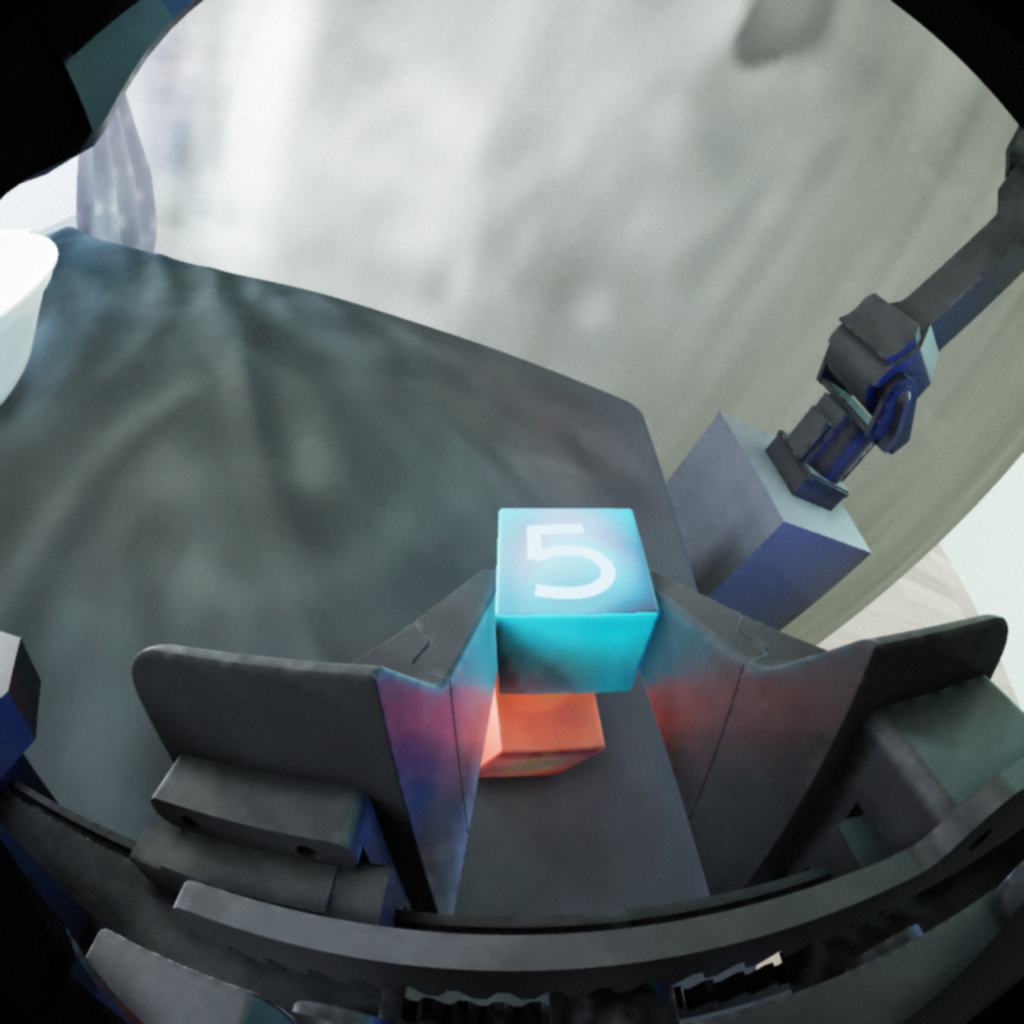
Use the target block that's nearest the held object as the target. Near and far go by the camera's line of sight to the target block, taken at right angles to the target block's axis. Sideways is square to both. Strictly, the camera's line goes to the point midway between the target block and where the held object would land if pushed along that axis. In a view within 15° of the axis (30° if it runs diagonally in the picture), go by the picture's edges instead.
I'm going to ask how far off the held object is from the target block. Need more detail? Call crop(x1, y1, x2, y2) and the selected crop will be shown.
crop(370, 490, 740, 860)
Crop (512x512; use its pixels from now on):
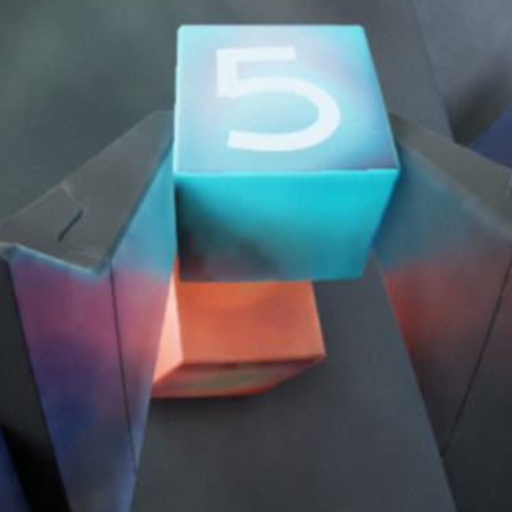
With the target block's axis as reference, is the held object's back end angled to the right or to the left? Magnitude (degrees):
19° left
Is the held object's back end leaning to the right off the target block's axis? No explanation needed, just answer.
No
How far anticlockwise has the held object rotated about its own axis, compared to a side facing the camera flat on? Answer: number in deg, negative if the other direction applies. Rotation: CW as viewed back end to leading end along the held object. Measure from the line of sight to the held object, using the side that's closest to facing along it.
10
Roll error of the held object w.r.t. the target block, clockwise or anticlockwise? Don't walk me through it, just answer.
Clockwise
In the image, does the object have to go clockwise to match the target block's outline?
No.
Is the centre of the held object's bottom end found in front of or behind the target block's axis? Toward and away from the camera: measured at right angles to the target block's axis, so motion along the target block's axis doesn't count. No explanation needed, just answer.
Behind
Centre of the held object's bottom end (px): (265, 208)
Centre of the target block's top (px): (246, 287)
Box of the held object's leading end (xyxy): [178, 143, 360, 284]
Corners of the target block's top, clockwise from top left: (164, 212), (300, 221), (329, 358), (180, 364)
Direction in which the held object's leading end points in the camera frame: [0.00, 0.76, 0.65]
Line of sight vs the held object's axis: 35°
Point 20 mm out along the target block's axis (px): (297, 242)
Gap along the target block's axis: 16.3 mm
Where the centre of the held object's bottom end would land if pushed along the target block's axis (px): (228, 247)
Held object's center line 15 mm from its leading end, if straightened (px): (306, 164)
